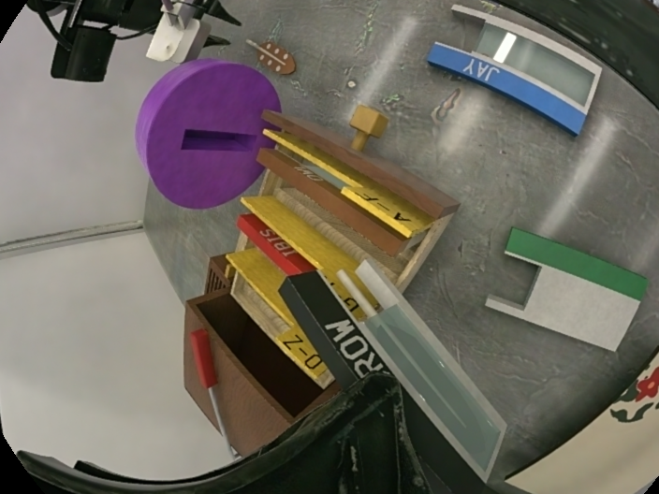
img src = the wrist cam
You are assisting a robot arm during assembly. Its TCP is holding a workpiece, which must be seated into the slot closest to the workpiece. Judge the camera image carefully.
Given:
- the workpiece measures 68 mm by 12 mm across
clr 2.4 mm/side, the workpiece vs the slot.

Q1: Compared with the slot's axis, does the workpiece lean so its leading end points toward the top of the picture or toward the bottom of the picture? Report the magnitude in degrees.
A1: Up, 13.4°
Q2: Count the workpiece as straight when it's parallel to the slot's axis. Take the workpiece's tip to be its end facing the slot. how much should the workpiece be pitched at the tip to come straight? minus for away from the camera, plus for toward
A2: +3.0°
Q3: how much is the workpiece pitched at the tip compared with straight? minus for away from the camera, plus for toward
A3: -3.0°
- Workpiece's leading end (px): (330, 272)
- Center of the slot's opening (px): (221, 141)
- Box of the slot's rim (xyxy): [180, 129, 257, 152]
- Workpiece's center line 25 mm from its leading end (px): (357, 308)
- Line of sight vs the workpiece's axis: 69.4°
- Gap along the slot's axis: 144 mm
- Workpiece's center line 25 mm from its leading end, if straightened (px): (365, 300)
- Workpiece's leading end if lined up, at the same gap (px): (355, 237)
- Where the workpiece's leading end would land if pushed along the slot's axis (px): (206, 165)
